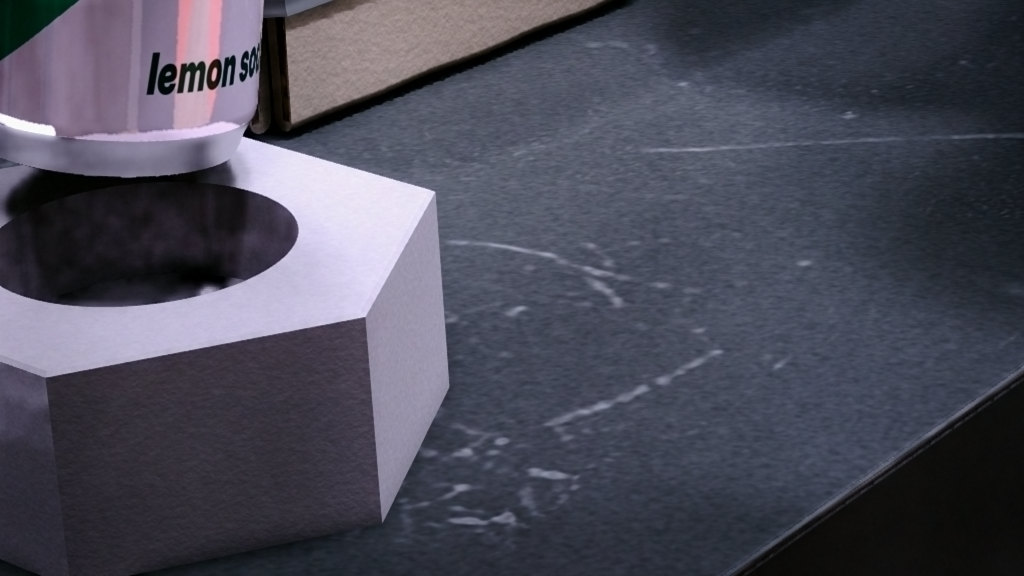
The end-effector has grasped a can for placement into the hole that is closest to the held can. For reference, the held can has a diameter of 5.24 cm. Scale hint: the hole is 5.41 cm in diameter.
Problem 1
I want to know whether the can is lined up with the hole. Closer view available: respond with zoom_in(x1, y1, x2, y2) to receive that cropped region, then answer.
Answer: zoom_in(0, 0, 570, 570)
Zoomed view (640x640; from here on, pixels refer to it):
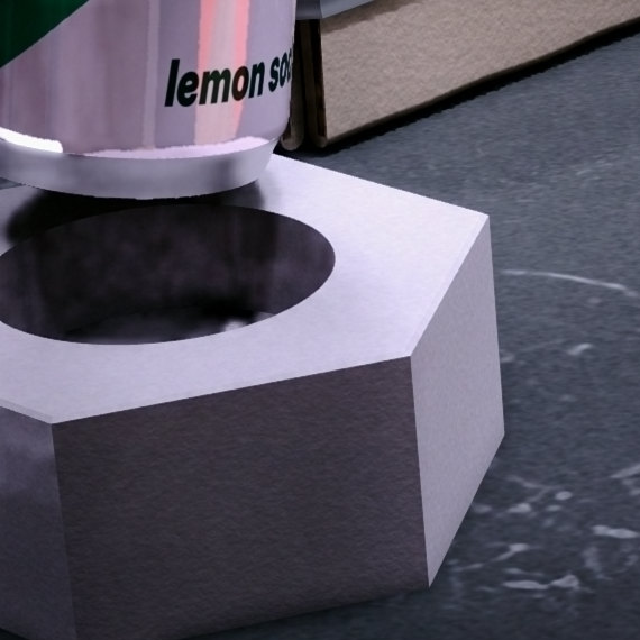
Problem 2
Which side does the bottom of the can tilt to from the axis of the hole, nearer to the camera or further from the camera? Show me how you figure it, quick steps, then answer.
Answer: Bottom at (118, 160)
20 mm back along its center line: (124, 36)
If it were straight, that would be at (104, 40)
The difference has a component of 4.0 px further from the camera
At about 2.14 px/mm, that's 4.0 / 2.14 = 1.9 mm
Its upper end leans asin(1.9 / 20) = 5° that way, so its bottom points nearer to the camera
=> Nearer
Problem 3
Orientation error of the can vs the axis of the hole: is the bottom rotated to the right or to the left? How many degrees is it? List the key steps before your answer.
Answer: Bottom at (118, 160)
20 mm back along its center line: (124, 36)
If it were straight, that would be at (104, 40)
The difference has a component of 19.5 px to the right
At about 6.5 px/mm, that's 19.5 / 6.5 = 3.0 mm
Its upper end leans asin(3.0 / 20) = 9° that way, so its bottom points to the left
=> Left, 9°
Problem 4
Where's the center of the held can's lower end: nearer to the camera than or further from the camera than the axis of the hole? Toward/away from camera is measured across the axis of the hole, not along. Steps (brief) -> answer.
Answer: Bottom at (118, 160), hole at (157, 271)
Gap along the axis ≈ 8.8 mm
Pushed straight in, it lands at (123, 212)
Its miss has a component of 62.8 px further from the camera
Scale that way ≈ 2.43 px/mm
Offset = 62.8 / 2.43 = 25.8 mm
=> Further
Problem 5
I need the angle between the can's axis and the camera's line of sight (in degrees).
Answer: 75°
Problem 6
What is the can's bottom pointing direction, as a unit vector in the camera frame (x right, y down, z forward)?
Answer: [-0.08, 0.95, 0.29]
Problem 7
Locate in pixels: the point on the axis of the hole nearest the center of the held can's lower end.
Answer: (151, 218)
